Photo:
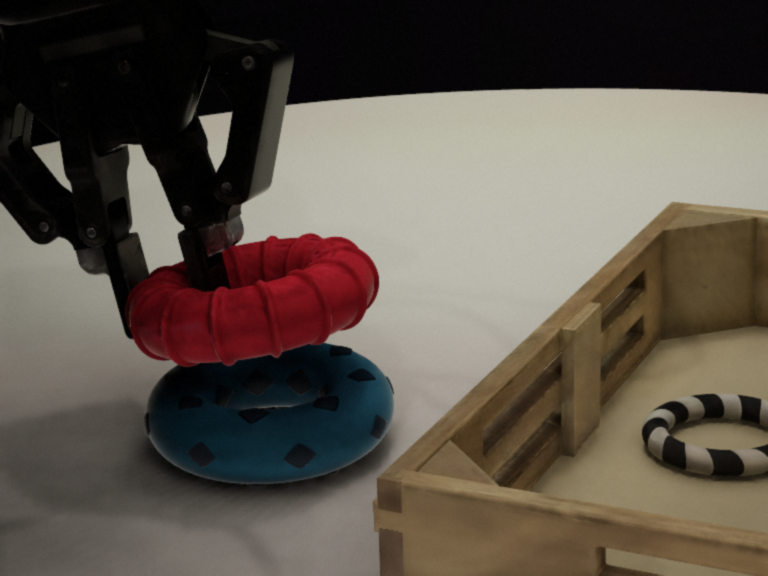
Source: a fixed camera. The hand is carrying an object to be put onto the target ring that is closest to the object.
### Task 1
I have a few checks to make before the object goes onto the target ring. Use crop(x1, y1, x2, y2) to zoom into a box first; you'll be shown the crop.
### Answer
crop(60, 156, 480, 576)
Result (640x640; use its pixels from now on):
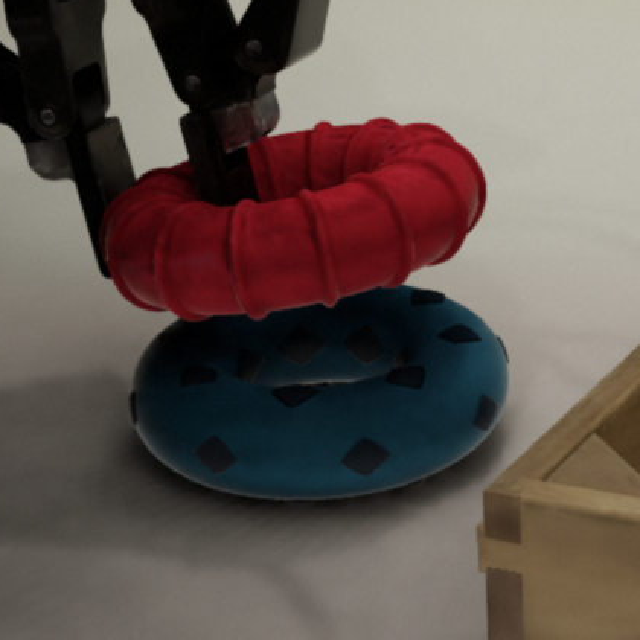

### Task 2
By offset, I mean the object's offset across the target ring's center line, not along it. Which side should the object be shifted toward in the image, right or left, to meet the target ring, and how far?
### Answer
Right, 2 mm

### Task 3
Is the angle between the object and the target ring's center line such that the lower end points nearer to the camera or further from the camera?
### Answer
Nearer

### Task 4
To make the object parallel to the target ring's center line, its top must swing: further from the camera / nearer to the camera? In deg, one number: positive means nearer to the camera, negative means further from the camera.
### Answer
5

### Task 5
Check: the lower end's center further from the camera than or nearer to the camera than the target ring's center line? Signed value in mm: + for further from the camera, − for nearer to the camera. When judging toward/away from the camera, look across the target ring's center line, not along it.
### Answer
-3

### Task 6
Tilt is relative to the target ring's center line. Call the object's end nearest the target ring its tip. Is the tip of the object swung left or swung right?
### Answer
It's swung right.

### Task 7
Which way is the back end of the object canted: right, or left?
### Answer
It's canted left.

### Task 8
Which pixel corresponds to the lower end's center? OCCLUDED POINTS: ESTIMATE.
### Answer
(303, 270)

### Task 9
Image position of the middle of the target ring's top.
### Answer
(317, 331)

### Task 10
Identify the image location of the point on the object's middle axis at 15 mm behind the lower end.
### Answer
(292, 213)

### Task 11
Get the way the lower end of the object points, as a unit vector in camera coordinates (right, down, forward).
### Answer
[0.17, 0.95, 0.26]

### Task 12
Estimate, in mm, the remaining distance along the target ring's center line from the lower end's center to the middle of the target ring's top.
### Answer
18 mm

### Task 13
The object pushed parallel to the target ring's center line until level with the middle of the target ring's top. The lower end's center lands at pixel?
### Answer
(308, 335)

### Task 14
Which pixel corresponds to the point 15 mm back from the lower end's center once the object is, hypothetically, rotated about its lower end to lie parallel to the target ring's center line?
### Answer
(299, 214)

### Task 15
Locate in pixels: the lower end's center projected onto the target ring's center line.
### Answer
(312, 265)

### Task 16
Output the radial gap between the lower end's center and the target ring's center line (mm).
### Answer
3
